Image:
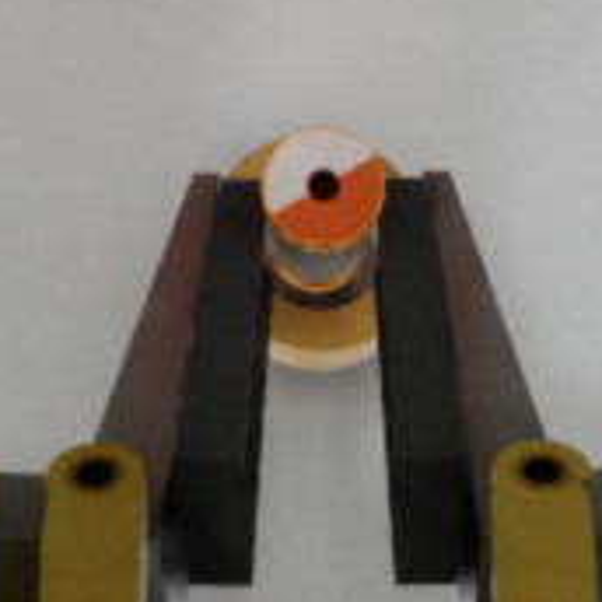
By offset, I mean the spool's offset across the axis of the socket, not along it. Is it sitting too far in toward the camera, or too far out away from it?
Too far in toward the camera
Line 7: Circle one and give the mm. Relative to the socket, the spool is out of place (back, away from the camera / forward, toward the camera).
Forward, toward the camera, 2.7 mm
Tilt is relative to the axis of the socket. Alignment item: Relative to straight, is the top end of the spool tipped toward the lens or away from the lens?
The top end is tipped 7° toward the lens.
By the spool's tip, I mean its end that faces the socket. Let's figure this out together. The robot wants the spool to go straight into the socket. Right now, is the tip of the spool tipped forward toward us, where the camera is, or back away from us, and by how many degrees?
Back away from us, 7 degrees.
